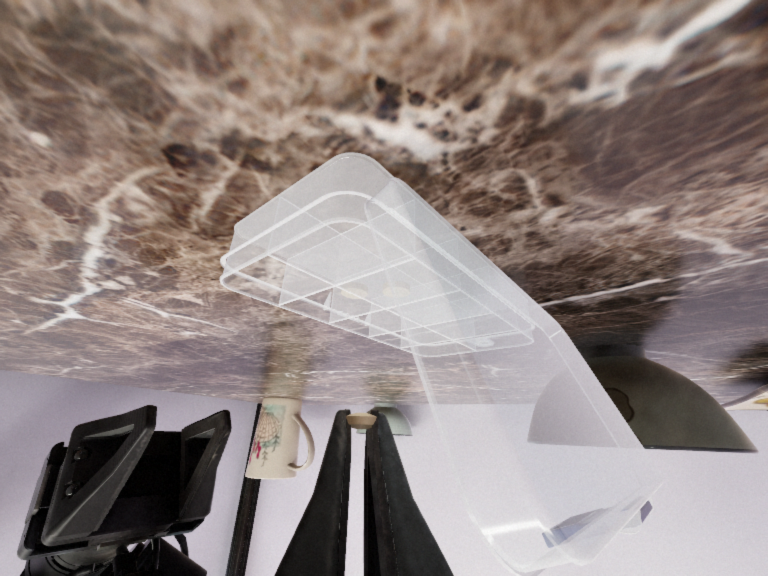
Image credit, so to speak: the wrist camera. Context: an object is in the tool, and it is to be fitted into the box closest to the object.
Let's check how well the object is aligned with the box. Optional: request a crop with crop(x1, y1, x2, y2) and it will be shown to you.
crop(250, 300, 440, 490)
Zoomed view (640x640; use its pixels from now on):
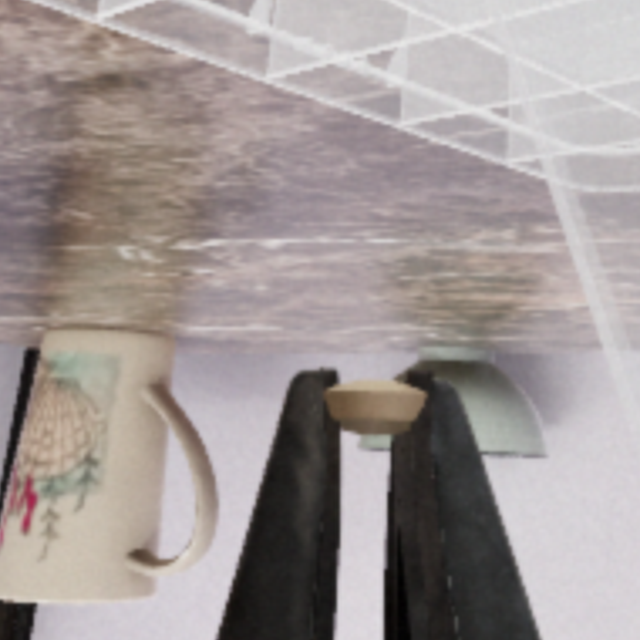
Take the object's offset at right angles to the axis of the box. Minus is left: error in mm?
-3.8 mm
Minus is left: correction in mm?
3.8 mm
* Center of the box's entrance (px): (424, 83)
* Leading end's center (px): (375, 379)
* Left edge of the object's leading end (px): (321, 377)
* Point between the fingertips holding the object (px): (368, 404)
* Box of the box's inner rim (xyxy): [271, 32, 579, 124]
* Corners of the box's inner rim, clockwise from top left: (271, 78), (455, 32), (579, 89), (400, 124)
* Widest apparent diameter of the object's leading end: 107 px
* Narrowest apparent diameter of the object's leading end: 7 px
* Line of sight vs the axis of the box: 72.3°
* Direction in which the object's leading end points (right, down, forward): [0.02, -0.92, 0.40]
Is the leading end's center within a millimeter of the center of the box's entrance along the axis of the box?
No
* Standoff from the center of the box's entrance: 35.1 mm
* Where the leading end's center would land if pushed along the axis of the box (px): (394, 76)
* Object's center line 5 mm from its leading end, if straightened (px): (372, 427)
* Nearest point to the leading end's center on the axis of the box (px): (409, 381)
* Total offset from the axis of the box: 4.5 mm
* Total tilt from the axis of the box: 1.1°
